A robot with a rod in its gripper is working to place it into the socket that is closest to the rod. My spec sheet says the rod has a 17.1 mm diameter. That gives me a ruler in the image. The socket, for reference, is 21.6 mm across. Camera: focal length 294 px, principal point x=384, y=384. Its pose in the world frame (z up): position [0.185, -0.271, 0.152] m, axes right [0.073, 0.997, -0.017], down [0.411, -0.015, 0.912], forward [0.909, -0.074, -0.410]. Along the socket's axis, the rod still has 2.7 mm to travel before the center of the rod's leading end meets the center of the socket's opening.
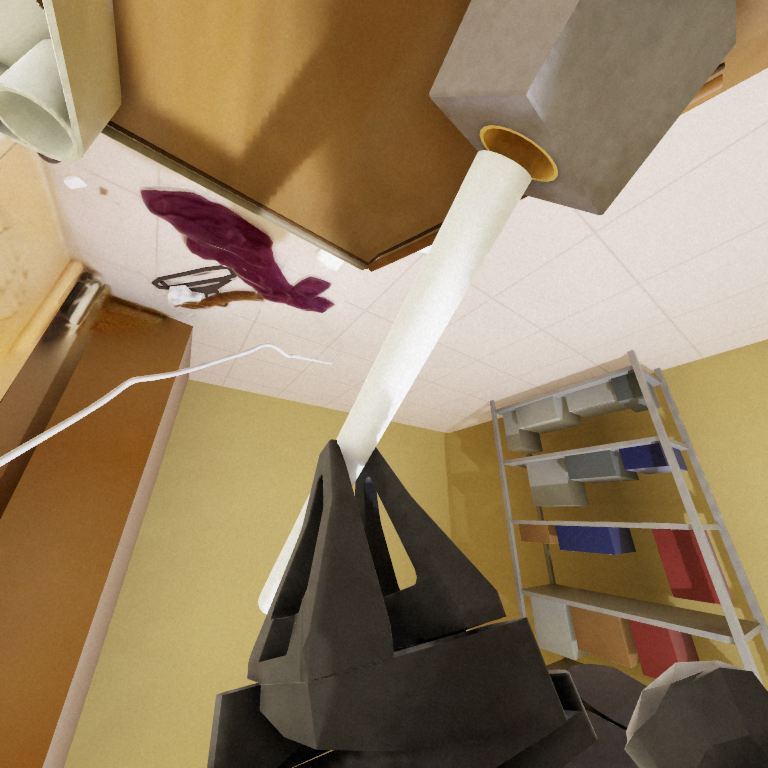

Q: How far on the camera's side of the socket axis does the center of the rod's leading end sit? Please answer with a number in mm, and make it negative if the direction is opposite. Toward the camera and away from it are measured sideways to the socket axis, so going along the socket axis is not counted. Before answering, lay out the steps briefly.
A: Leading end at x=503, y=167, socket at x=517, y=155
Gap along the axis ≈ 2.7 mm
Pushed straight in, it lands at x=510, y=157
Its miss has a component of 5.3 px further from the camera
Scale that way ≈ 1.41 px/mm
Offset = 5.3 / 1.41 = 3.8 mm
So: -3.8
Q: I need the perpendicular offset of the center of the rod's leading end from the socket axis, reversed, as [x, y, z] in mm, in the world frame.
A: [-2.1, 0.8, 3.4]
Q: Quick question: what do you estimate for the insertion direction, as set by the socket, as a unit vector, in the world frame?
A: [-0.66, 0.52, -0.54]
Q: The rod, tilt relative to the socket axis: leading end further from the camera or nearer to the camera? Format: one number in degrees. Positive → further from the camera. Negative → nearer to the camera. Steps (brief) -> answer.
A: If it were straight, the rod would be seen about 75° from end-on
It's seen about 76° from end-on
Its rear end leans 76 - 75 = 1° further from the camera, so its leading end points nearer to the camera
So: -1
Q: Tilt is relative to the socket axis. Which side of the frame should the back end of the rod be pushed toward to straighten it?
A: Left
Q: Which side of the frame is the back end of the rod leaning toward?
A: Right
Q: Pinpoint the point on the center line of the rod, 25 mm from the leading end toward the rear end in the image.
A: x=457, y=254
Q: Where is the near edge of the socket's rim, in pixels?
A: x=527, y=140
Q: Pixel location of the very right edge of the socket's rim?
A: x=551, y=176
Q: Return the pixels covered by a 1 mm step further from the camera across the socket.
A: 1.5
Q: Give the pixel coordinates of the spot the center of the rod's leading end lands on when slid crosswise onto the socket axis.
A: x=511, y=166
